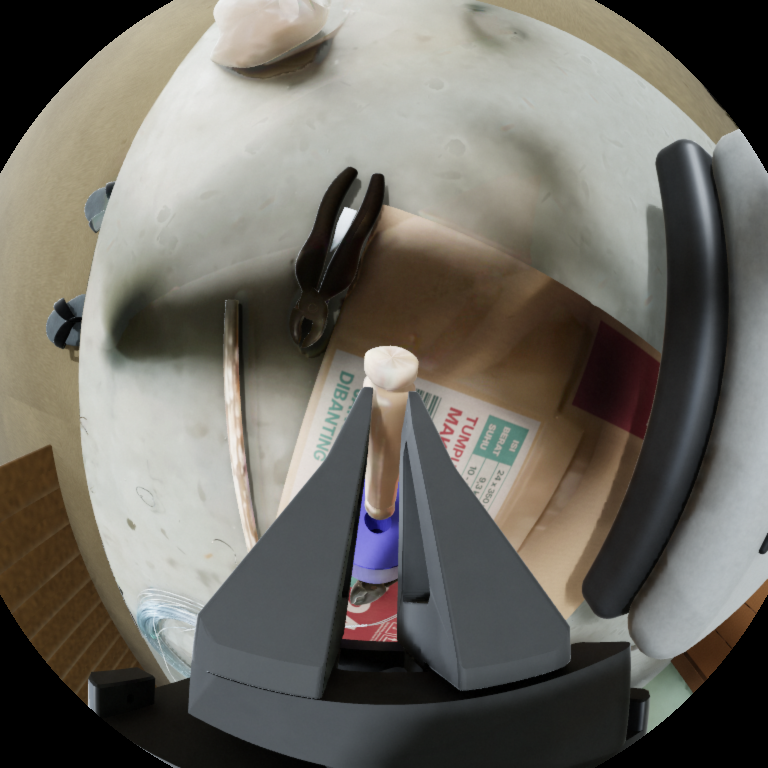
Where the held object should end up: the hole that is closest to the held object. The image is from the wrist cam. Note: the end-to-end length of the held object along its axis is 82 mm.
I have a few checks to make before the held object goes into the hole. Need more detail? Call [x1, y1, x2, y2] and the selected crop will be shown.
[300, 440, 460, 600]
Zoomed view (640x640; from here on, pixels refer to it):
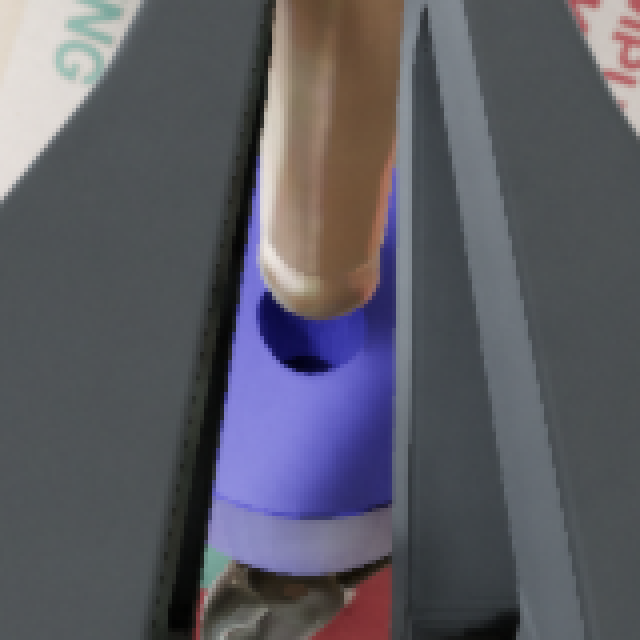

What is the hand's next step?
Tilt the held object's back end 9 degrees toward the camera, pivoting on its leading end. Move the held object 5 mm away from the camera. Then guide it straight in.

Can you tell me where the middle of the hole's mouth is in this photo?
(311, 321)

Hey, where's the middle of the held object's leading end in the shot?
(318, 269)

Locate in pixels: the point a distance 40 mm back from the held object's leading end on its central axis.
(336, 50)

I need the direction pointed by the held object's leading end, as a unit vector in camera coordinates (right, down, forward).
[-0.05, 0.82, 0.57]

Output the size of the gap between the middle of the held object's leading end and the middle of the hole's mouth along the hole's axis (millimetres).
32 mm

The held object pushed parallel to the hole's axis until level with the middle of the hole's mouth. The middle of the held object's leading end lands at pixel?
(312, 354)

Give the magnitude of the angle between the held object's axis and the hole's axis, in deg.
9 degrees
